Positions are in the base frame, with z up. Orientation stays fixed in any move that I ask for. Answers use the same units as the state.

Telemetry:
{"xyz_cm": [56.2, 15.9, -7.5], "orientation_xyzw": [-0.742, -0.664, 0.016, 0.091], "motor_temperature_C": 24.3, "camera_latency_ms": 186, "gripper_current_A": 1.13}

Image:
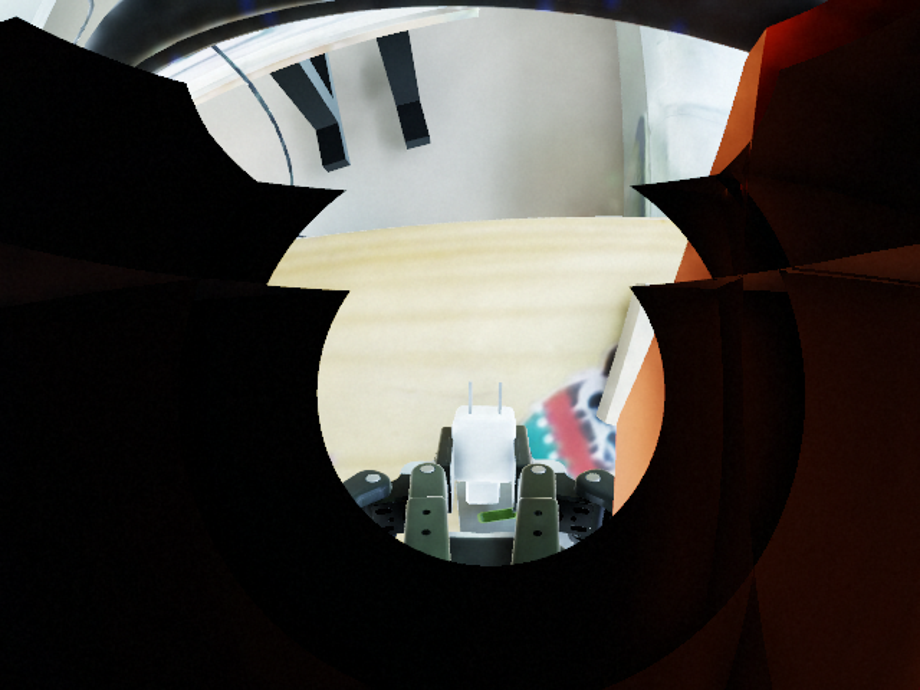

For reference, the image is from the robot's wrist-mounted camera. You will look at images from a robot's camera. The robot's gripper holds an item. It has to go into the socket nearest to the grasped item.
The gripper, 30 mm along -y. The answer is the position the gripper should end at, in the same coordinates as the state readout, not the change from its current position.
[56.2, 12.9, -7.5]
